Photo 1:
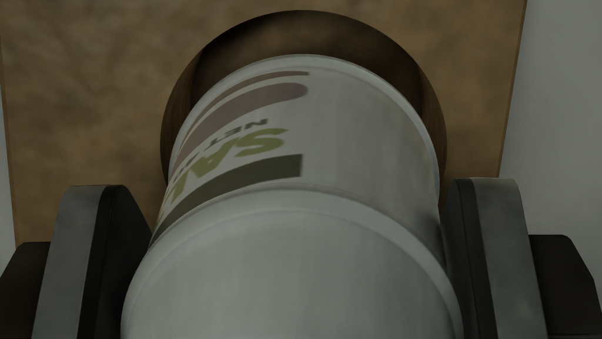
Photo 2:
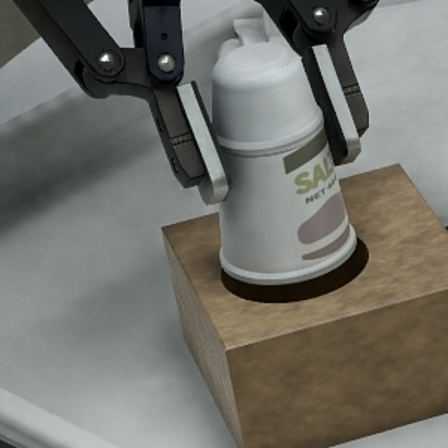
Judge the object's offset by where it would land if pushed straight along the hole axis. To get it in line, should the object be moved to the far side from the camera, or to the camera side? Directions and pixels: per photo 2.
To the camera side, 4.2 mm.
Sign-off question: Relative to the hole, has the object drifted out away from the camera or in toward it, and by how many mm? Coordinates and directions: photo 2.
Out away from the camera, 4.2 mm
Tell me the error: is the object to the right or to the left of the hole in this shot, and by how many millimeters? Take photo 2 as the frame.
To the left, 1.2 millimeters
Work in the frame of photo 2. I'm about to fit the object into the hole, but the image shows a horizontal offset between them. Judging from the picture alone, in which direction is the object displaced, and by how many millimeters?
Left, 1.2 mm.
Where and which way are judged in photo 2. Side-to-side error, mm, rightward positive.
-1.2 mm
